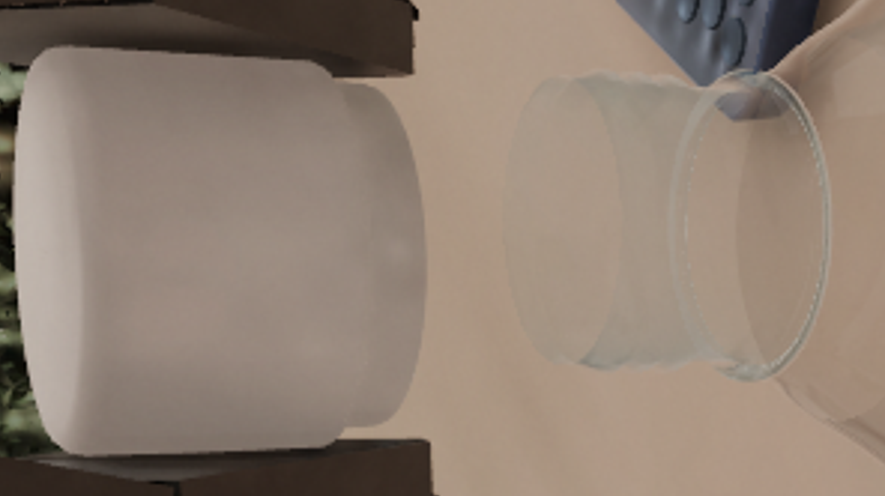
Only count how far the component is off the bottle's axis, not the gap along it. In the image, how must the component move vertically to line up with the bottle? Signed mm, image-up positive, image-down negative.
+3.2 mm
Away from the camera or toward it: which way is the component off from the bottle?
away
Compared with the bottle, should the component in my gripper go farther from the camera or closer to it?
It should go closer to the camera.
